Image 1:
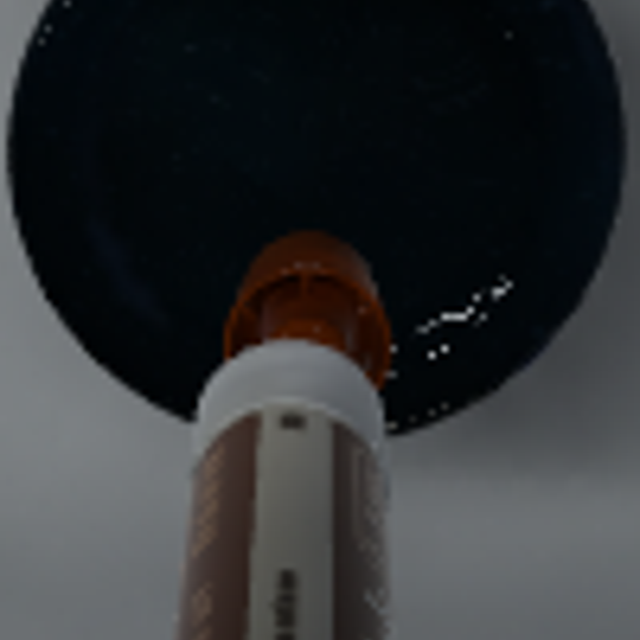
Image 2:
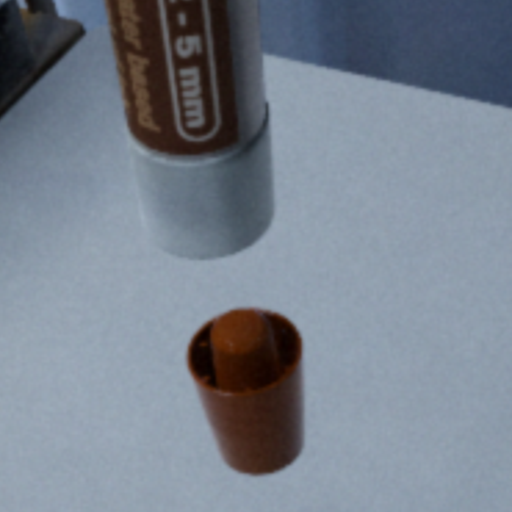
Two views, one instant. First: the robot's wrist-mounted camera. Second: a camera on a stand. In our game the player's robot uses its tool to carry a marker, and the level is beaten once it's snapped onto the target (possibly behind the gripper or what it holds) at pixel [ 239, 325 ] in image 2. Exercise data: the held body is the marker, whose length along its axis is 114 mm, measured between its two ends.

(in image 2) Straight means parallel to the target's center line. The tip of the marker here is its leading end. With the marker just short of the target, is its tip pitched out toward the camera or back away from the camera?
Back away from the camera
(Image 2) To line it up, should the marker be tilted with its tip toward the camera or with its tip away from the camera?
Tilt it 2° with its tip toward the camera.
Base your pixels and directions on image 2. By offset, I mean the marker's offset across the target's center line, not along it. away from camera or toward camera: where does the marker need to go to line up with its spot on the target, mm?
away from camera, 1.1 mm
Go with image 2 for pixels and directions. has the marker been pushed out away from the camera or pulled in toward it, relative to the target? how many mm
pulled in toward the camera, 1.1 mm
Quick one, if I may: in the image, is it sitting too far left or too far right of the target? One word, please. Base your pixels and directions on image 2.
left
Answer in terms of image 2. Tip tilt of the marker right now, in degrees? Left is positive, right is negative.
+3°
